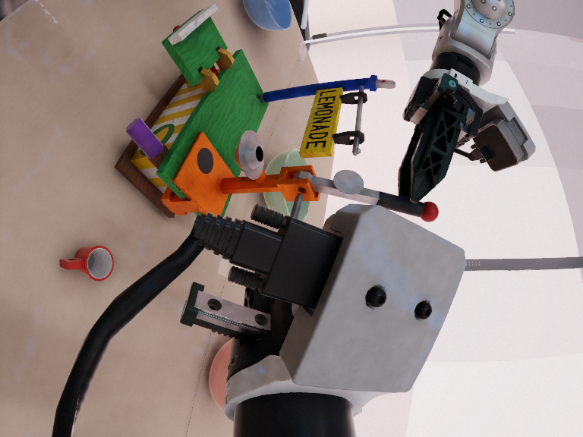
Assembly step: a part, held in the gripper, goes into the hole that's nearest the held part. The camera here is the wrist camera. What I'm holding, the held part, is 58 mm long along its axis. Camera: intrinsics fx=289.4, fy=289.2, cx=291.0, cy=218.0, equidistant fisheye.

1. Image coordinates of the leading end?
[300, 194]
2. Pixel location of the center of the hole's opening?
[301, 190]
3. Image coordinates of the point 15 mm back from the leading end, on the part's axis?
[295, 211]
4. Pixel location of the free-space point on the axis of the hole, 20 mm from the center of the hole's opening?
[296, 212]
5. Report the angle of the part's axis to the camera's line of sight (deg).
62°
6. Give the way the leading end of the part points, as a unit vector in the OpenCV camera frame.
[0.25, -0.88, 0.40]
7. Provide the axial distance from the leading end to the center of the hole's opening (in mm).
3.7 mm
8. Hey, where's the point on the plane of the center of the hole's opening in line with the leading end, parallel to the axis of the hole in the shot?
[301, 190]
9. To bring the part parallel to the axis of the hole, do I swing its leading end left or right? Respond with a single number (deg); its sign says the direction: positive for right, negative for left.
-1
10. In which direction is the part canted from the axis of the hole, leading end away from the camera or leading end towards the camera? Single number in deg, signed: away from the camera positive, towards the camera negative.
-6
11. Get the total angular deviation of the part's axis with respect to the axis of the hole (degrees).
6°
